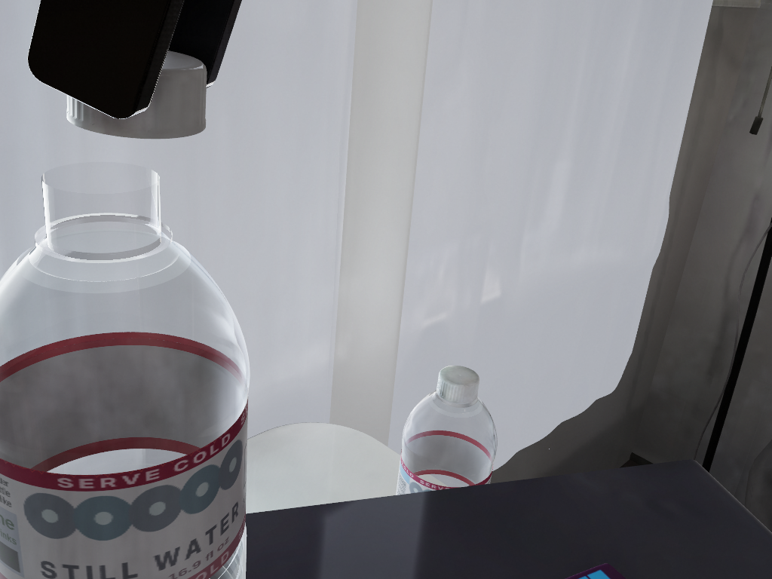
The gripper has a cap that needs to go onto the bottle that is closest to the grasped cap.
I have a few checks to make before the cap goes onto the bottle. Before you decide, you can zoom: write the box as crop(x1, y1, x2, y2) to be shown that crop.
crop(0, 20, 320, 340)
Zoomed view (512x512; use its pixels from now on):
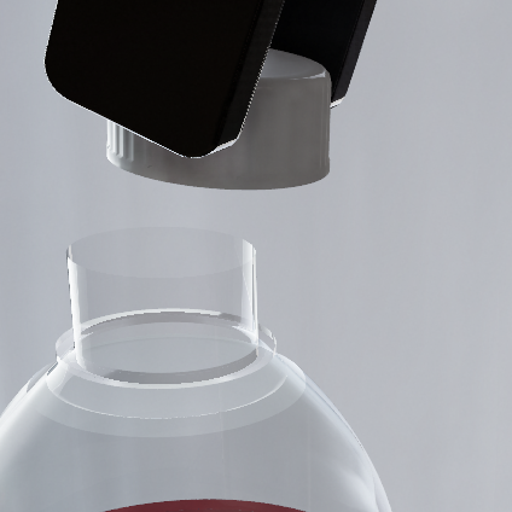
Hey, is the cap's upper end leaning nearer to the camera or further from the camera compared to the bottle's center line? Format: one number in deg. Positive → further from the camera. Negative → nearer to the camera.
-1
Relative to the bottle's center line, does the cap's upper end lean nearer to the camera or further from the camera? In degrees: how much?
1° nearer
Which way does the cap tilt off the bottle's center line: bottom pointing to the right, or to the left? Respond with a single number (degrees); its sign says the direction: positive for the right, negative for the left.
-2
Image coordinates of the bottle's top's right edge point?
[276, 338]
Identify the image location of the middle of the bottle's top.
[168, 339]
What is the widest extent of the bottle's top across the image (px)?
220
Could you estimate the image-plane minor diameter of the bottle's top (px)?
74
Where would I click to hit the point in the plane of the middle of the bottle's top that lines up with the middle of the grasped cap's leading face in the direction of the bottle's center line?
[226, 346]
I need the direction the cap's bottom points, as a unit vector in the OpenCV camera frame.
[-0.14, 0.90, 0.42]
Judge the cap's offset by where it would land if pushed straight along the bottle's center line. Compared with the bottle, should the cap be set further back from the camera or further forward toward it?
Further back
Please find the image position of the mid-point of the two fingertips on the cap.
[199, 100]
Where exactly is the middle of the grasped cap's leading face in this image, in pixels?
[220, 160]
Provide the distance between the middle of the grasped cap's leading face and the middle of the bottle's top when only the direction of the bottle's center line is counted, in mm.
25.8
